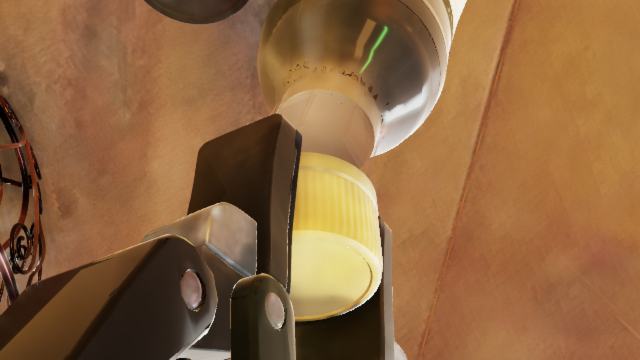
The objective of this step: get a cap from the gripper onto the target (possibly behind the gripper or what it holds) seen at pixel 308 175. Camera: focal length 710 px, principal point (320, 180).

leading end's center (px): (299, 205)
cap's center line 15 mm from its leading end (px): (300, 261)
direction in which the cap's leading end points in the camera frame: [-0.03, -0.73, 0.68]
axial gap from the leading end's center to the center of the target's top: 8.3 mm
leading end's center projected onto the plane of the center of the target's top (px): (306, 184)
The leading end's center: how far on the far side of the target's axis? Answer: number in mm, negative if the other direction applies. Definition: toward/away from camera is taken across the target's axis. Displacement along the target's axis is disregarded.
2.4
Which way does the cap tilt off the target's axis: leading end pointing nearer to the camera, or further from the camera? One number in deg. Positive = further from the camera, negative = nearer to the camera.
-9
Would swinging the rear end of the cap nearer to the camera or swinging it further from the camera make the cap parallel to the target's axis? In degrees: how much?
9° nearer
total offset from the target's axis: 2.4 mm
